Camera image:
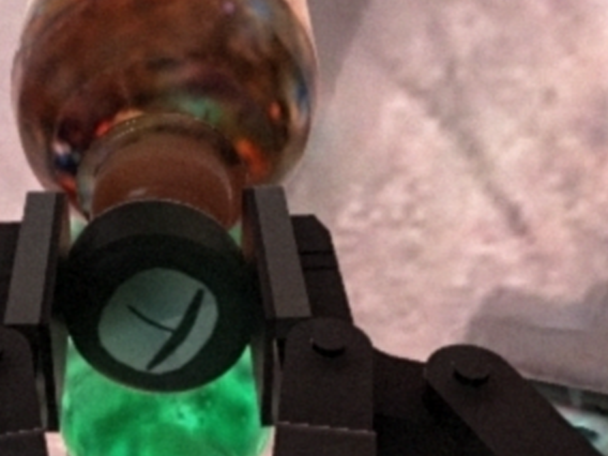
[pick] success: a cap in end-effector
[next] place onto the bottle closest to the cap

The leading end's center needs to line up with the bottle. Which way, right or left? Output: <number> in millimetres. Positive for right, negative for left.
0.5
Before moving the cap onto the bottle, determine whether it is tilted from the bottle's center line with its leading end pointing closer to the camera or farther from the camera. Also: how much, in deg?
Farther, 8°
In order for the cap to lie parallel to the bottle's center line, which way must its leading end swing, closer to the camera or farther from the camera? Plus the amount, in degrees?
Closer, 8°
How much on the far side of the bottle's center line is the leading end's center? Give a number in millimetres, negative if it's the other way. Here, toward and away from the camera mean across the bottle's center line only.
-0.1
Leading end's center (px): (156, 272)
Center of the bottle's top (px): (160, 233)
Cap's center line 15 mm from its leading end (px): (156, 319)
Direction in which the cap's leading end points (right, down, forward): [-0.01, -0.42, 0.91]
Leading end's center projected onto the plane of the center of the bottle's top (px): (157, 233)
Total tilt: 8°
